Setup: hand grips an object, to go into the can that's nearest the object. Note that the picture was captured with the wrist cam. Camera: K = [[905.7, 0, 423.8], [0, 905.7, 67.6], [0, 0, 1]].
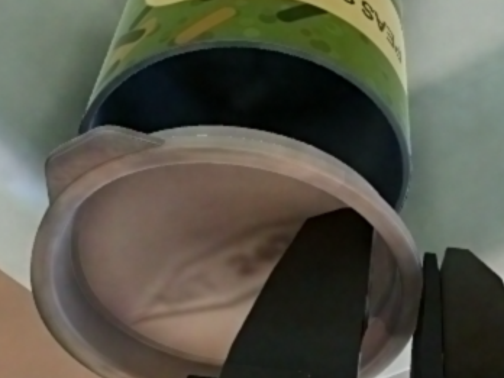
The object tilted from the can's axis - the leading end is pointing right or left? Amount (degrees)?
Right, 1°
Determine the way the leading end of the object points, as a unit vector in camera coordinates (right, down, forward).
[-0.04, -0.58, 0.82]
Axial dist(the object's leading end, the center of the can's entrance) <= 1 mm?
No
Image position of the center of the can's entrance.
[246, 174]
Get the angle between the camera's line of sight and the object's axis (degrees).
47°
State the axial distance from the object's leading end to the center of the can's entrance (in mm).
20.4 mm
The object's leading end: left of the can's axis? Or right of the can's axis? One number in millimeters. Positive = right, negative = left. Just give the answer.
+0.4
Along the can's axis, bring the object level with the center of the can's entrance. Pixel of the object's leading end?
[249, 173]
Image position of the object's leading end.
[237, 255]
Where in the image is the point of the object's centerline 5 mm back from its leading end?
[233, 277]
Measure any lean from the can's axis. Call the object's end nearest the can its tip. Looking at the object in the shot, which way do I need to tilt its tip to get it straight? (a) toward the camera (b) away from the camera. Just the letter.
a
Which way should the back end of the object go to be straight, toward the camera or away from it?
Away from the camera, by 2°.
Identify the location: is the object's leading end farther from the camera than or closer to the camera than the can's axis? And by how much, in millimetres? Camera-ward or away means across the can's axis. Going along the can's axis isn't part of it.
Closer, 0.2 mm
